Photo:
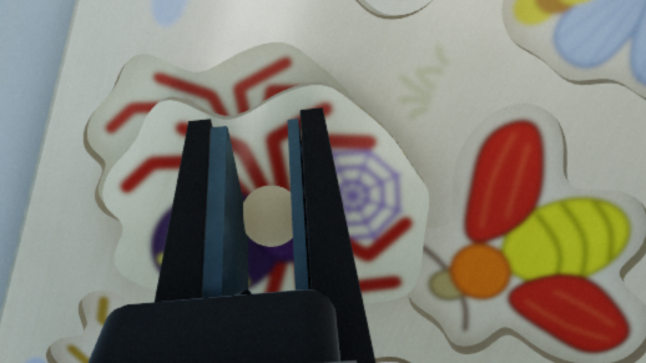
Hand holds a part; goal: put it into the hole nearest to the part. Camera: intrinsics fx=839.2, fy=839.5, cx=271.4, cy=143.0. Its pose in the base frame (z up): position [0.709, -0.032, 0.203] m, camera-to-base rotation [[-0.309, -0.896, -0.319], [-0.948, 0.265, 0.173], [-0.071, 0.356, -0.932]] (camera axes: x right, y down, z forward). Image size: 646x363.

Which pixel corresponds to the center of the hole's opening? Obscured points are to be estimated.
x=230, y=166
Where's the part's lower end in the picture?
x=265, y=219
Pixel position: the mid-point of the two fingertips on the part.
x=265, y=175
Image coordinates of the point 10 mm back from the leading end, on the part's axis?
x=262, y=236
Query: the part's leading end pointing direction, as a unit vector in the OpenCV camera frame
[0.04, -0.26, 0.97]
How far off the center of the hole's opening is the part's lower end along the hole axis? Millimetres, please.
18.0 mm
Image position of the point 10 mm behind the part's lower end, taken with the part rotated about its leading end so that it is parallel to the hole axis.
x=261, y=240
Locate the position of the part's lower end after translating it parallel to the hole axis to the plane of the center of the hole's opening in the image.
x=271, y=184
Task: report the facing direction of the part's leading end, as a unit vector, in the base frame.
[-0.09, 0.06, -0.99]
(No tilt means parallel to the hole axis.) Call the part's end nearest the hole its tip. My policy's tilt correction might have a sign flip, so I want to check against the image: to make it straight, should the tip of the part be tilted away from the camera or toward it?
The tip should be tilted toward the camera.
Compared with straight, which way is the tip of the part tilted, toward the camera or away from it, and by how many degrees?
Away from the camera, 6°
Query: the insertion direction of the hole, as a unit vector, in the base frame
[0.00, 0.00, -1.00]
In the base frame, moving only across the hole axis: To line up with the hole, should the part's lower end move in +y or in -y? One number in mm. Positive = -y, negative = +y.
-7.6
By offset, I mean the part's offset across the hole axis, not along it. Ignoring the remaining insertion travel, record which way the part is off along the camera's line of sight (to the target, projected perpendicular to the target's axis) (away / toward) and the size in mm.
Away, 2.1 mm
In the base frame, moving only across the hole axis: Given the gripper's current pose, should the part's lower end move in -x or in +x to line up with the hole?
+x
